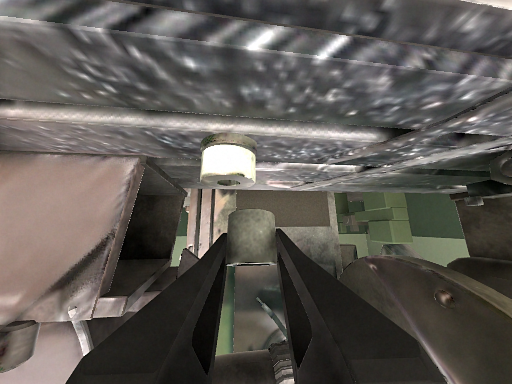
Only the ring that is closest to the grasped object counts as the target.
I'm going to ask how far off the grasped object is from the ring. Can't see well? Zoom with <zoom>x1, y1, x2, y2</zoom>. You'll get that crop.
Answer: <zoom>170, 120, 340, 290</zoom>
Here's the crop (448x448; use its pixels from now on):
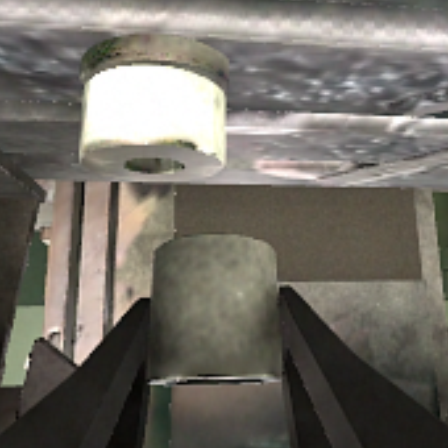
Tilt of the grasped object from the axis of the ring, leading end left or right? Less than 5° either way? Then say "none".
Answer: none
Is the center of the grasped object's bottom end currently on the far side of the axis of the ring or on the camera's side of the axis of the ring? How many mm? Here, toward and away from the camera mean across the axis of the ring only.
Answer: Hard to tell from this view: somewhere between 2.0 mm to the camera's side and 9.0 mm to the far side. A closer look or another angle would help.
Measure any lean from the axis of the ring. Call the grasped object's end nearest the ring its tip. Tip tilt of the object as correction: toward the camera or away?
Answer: As correction, the tip should be tilted 15.2° toward the camera.
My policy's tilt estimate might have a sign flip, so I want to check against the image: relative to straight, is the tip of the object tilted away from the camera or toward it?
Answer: The tip is tilted away from the camera.
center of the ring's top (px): (154, 166)
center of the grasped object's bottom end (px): (214, 254)
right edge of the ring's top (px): (225, 167)
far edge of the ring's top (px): (158, 182)
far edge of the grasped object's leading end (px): (210, 271)
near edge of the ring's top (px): (148, 143)
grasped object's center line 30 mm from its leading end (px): (215, 369)
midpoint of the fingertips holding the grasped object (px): (215, 309)
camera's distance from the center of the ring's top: 12.1 cm
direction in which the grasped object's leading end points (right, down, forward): [-0.02, -0.89, 0.46]
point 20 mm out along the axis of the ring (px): (151, 237)
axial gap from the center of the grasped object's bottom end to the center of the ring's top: 24.3 mm
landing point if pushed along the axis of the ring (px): (214, 170)
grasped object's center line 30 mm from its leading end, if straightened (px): (214, 367)
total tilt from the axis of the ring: 15.2°
